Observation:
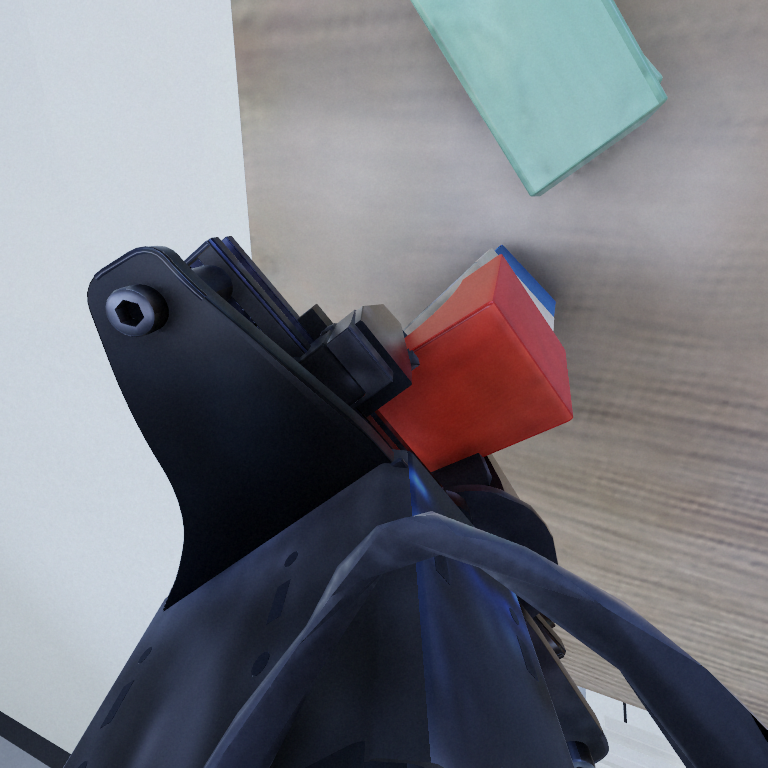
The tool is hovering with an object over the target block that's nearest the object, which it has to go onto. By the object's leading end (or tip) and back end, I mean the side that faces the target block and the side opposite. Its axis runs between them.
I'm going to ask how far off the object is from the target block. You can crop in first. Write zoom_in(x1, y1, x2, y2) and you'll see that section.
zoom_in(280, 70, 690, 480)
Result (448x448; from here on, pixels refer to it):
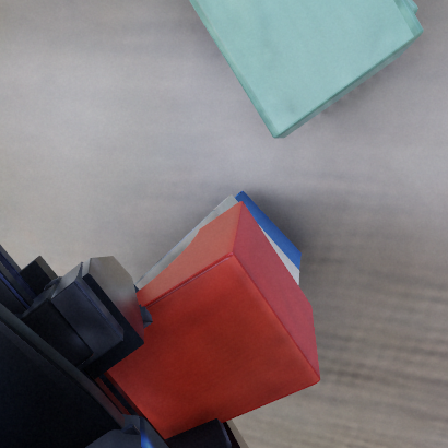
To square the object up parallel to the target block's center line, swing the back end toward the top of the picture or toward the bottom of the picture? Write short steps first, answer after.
Leading end at [168, 319]
20 mm back along its center line: [151, 363]
If it were straight, that would be at [144, 350]
The difference has a component of 13.3 px toward the bottom of the picture
At about 4.22 px/mm, that's 13.3 / 4.22 = 3.2 mm
Its back end leans asin(3.2 / 20) = 9° that way, so its leading end points toward the top of the picture
Final answer: up
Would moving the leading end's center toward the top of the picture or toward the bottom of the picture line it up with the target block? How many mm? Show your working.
Leading end at [168, 319], target block at [164, 332]
Gap along the axis ≈ 5.9 mm
Pushed straight on, it lands at [174, 311]
Its miss has a component of 21.7 px toward the top of the picture
Scale that way ≈ 3.57 px/mm
Offset = 21.7 / 3.57 = 6.1 mm
Final answer: 6.1 mm down
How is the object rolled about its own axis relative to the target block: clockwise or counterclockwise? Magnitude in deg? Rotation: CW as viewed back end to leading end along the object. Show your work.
Across its leading end, its midline runs from [132, 273] to [202, 362]
Matched to the target block, that would run from [125, 278] to [209, 357]
So it's rolled about 9° clockwise
Final answer: 9° clockwise
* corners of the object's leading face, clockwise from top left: [48, 330], [241, 199], [315, 305], [116, 405]
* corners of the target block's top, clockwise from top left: [57, 354], [213, 206], [300, 303], [126, 429]
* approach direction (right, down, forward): [0.36, -0.37, 0.86]
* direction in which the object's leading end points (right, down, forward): [0.27, -0.52, 0.81]
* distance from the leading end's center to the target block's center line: 6.5 mm
